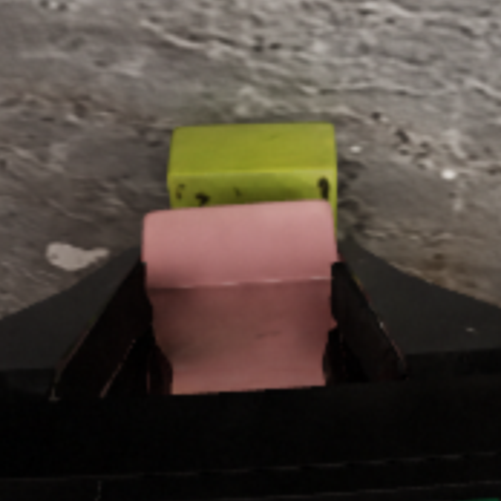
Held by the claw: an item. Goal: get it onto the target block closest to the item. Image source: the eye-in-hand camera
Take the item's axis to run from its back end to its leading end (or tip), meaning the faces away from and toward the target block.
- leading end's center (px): (247, 303)
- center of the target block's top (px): (259, 294)
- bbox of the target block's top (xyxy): [164, 169, 337, 394]
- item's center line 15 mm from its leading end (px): (250, 377)
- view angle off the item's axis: 58°
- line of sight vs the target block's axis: 46°
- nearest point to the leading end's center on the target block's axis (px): (258, 335)
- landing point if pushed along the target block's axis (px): (248, 262)
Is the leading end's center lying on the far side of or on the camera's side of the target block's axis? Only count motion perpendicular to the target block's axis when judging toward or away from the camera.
camera's side
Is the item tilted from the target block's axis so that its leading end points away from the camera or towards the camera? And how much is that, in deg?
towards, 12°
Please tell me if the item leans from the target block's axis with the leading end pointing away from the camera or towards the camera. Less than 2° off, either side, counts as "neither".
towards
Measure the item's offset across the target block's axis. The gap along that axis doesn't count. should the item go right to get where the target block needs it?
yes
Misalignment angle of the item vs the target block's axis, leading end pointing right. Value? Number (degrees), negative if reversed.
-4
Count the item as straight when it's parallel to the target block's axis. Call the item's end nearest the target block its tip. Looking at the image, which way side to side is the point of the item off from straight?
Left
